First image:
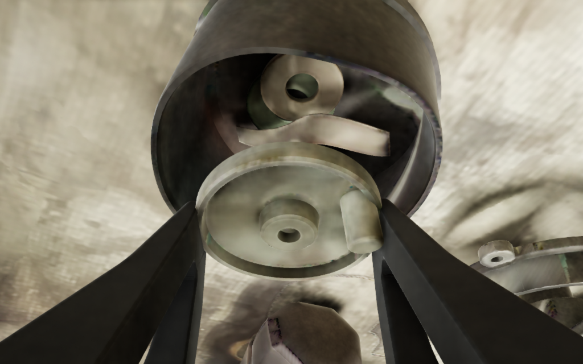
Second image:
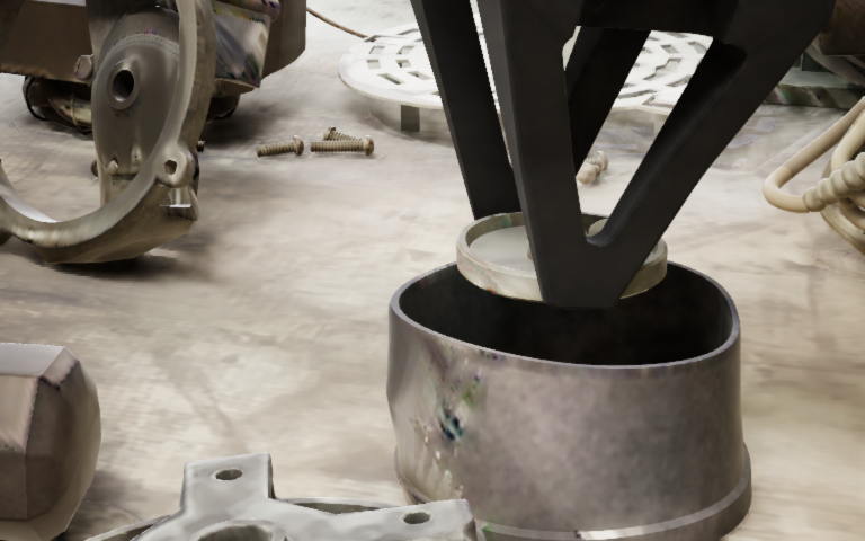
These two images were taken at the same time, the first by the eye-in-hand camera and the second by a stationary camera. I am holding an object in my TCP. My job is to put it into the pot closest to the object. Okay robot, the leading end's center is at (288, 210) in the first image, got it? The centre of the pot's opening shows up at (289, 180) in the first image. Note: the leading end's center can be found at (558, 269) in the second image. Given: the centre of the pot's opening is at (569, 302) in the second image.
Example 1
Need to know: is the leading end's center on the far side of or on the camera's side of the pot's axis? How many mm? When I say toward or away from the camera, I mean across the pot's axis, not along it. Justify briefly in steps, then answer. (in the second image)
The second image: leading end at (558, 269), pot at (569, 302)
The first image: leading end at (288, 210), pot at (289, 180)
Let g be the gap along the axis, d the offset away from the second image's camera, and s the offset to the right in the second image
s ≈ -2.8 mm
In the second image it looks 6.8 mm out along the axis: 0.94 g + 0.35 d = 6.8
In the first image it looks -0.4 mm across the axis (right is positive): -0.94 d + 0.35 s = -0.4
Solving: g = 7.5 mm, d = -0.6 mm
So: camera's side, 0.6 mm
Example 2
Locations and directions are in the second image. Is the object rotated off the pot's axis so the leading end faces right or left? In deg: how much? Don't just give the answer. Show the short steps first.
Leading end at (558, 269)
10 mm back along its center line: (560, 223)
If it were straight, that would be at (561, 223)
The difference has a component of 1.6 px left
At about 4.87 px/mm, that's 1.6 / 4.87 = 0.3 mm
Its back end leans asin(0.3 / 10) = 2° that way, so its leading end points right
So: right, 2°
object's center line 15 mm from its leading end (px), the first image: (287, 260)
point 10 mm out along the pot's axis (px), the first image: (290, 209)
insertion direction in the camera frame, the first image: [-0.01, -0.68, 0.74]
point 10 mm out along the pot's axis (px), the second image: (573, 257)
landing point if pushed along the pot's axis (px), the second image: (556, 302)
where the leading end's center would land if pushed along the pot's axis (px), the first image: (288, 188)
